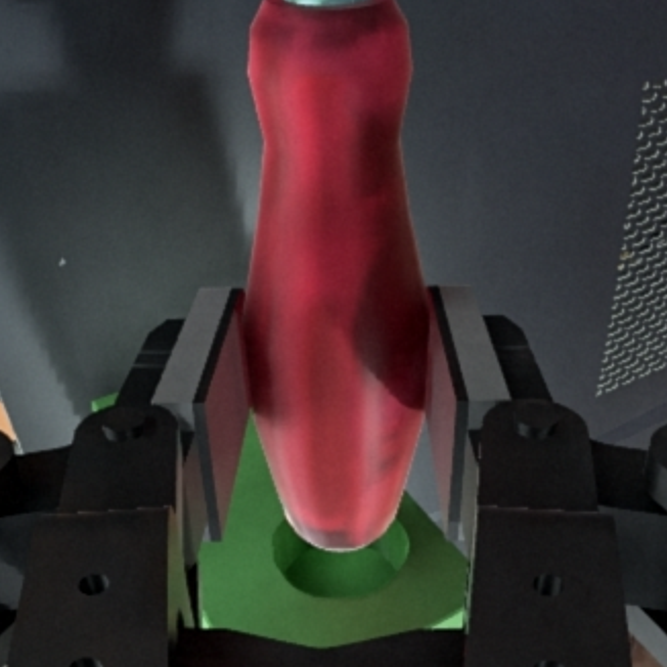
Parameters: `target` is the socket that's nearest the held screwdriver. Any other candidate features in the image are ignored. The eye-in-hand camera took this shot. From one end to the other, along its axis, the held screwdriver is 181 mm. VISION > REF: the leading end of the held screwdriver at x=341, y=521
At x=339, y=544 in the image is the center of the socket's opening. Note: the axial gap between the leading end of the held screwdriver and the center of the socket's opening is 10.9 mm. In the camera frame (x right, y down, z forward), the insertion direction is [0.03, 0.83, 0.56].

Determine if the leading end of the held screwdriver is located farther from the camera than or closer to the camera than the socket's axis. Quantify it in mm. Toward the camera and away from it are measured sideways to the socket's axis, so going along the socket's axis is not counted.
closer, 3 mm

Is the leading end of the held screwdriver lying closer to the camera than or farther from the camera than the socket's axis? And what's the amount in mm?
closer, 3 mm

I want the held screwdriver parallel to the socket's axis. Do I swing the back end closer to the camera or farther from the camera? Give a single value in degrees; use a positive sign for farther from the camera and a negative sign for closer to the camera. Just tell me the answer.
1

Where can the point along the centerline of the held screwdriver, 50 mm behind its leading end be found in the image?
x=336, y=310

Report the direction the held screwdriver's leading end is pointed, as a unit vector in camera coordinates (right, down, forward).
[0.03, 0.82, 0.57]

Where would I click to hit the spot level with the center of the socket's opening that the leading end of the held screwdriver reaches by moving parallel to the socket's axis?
x=342, y=556

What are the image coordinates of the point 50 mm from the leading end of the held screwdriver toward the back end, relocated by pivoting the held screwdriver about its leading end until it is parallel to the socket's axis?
x=335, y=306
